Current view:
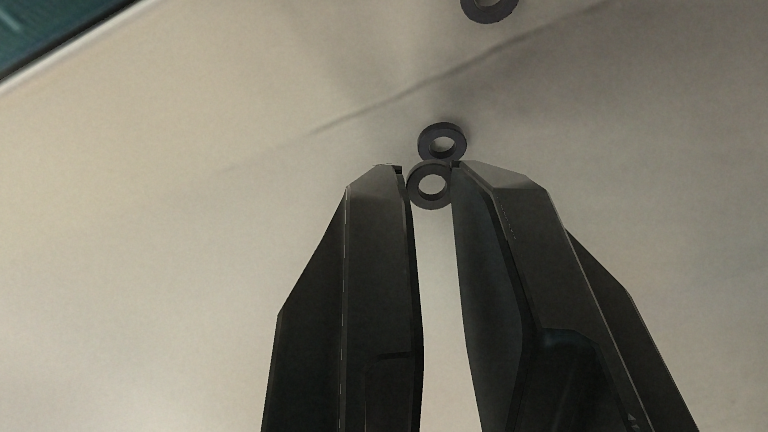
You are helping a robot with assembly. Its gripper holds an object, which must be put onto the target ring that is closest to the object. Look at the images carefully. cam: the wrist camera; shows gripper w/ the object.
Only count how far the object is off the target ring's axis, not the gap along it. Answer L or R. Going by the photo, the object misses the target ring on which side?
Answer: L
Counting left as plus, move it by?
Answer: -3.0 mm
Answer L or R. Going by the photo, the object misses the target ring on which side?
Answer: L
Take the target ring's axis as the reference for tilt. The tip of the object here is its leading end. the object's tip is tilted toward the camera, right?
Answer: no
